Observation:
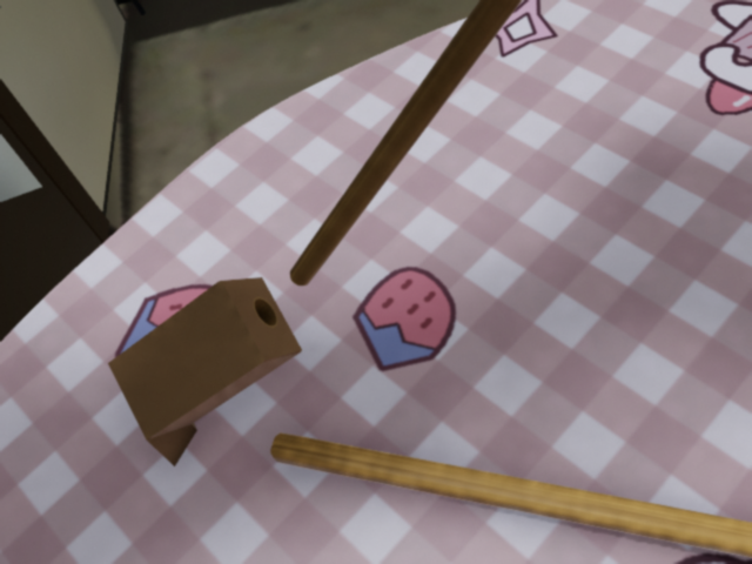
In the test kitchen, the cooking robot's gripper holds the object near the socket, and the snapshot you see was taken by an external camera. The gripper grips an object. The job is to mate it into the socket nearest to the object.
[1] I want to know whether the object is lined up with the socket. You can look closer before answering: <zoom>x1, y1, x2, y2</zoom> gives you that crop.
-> <zoom>160, 130, 410, 380</zoom>
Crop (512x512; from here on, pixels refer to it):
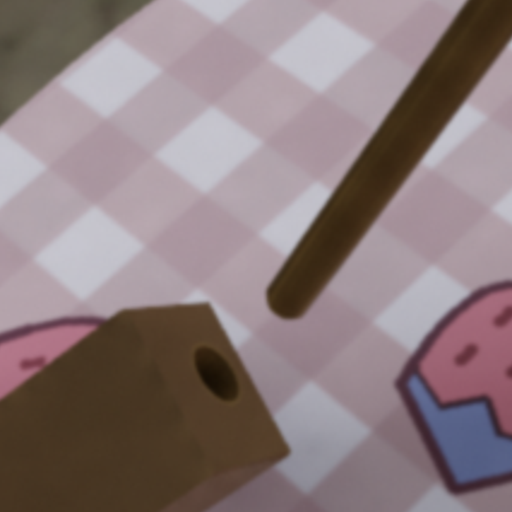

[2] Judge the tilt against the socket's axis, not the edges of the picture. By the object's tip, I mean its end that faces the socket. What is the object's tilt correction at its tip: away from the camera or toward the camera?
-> The tip needs 9° toward the camera.

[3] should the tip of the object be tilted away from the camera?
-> no

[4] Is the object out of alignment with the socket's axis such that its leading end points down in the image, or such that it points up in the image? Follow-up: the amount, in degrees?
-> Down, 16 degrees

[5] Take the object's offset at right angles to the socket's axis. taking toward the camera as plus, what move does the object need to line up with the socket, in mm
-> -7.0 mm

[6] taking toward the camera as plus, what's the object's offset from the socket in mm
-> +7.0 mm
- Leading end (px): (281, 307)
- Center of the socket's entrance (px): (216, 373)
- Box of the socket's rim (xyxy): [193, 345, 238, 401]
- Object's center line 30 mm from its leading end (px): (428, 104)
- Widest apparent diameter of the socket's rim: 65 px
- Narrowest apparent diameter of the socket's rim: 32 px
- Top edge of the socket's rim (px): (197, 347)
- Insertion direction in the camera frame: [-0.78, 0.52, 0.36]
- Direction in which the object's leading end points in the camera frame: [-0.54, 0.68, 0.50]
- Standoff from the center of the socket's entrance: 15.1 mm
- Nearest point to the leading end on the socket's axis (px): (312, 306)
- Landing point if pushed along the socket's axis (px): (182, 377)
